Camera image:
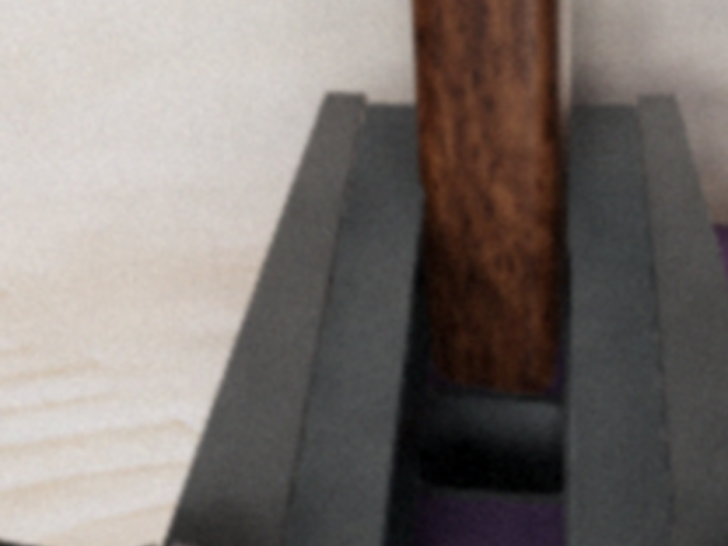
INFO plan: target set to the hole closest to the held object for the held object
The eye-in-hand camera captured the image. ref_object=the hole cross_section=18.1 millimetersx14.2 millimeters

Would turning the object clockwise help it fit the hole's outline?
No.

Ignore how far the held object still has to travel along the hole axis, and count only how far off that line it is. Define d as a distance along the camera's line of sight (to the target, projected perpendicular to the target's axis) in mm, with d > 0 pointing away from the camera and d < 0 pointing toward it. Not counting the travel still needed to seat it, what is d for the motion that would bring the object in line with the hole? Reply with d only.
-10.7

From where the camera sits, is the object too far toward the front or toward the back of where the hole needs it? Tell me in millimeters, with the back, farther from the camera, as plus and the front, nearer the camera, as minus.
+10.7 mm

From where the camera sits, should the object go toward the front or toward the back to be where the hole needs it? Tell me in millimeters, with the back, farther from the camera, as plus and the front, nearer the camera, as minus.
-10.7 mm

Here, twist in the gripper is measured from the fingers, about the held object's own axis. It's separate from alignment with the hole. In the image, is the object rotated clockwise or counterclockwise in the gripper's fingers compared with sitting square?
clockwise

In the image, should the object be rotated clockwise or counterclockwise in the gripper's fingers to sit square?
counterclockwise

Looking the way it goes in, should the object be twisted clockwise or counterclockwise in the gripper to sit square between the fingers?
It should be twisted counterclockwise in the gripper.

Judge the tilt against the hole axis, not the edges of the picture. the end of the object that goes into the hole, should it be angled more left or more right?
left
